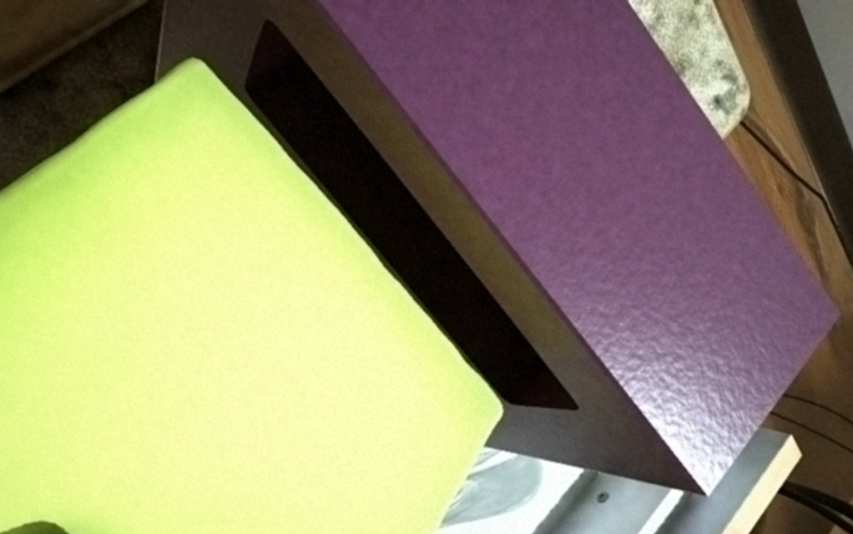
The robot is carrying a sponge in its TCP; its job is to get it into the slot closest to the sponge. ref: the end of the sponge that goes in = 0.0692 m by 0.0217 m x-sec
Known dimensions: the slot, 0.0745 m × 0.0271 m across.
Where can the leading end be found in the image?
(334, 261)
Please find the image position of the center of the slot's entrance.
(406, 241)
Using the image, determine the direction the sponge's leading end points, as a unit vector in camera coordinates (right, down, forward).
[0.45, -0.65, 0.62]
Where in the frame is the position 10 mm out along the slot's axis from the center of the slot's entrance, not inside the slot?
(363, 281)
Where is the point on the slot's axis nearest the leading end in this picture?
(357, 286)
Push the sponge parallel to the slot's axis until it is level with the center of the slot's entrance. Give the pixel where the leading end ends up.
(385, 217)
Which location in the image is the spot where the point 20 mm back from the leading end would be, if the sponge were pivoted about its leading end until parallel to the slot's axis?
(235, 348)
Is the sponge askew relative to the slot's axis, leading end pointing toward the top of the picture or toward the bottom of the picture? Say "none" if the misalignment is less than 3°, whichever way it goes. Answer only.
up
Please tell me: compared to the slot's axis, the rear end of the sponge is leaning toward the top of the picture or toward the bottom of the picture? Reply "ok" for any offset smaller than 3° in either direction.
down
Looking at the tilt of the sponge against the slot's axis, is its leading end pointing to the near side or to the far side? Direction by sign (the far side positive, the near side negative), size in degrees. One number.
19
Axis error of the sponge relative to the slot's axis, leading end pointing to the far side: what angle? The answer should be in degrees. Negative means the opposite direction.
19
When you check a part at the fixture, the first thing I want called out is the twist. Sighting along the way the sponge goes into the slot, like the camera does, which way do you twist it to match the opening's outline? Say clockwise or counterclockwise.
counterclockwise
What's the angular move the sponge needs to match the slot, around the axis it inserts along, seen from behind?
4 degrees counterclockwise
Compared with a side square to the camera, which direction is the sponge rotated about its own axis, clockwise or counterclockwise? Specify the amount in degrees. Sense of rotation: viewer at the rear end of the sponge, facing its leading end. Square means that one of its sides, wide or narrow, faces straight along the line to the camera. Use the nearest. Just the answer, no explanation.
11° clockwise
